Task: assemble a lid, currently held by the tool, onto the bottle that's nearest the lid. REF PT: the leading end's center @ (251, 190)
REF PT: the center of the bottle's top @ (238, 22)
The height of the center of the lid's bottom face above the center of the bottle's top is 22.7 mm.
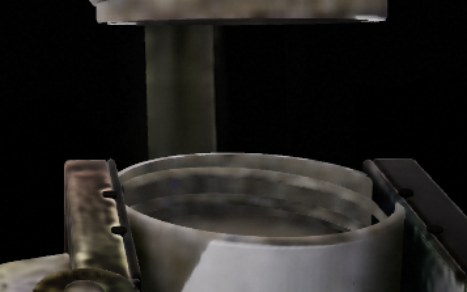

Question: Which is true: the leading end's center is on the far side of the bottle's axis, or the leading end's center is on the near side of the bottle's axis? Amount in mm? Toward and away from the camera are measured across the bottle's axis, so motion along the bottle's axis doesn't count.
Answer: Hard to tell from this view: somewhere between 1.0 mm to the far side and 28.0 mm to the far side. I'd look again from closer, or from another side.
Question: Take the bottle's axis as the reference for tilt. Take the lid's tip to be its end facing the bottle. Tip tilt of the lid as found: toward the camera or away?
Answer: As found, the tip is tilted 9.9° toward the camera.
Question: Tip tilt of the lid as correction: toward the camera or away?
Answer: As correction, the tip should be tilted 9.9° away from the camera.
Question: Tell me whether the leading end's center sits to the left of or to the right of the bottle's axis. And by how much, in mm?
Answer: Right, 1.4 mm
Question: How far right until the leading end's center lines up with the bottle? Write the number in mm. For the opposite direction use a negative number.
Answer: -1.4
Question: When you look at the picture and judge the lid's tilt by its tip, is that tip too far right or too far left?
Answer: The tip is too far right.
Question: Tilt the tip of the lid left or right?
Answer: Left
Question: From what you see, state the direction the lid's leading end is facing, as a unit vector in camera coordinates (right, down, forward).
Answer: [-0.01, -0.99, -0.15]
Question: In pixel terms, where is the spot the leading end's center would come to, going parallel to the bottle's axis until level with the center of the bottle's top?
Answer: (249, 25)
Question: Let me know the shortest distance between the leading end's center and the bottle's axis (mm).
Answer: 17.5 mm
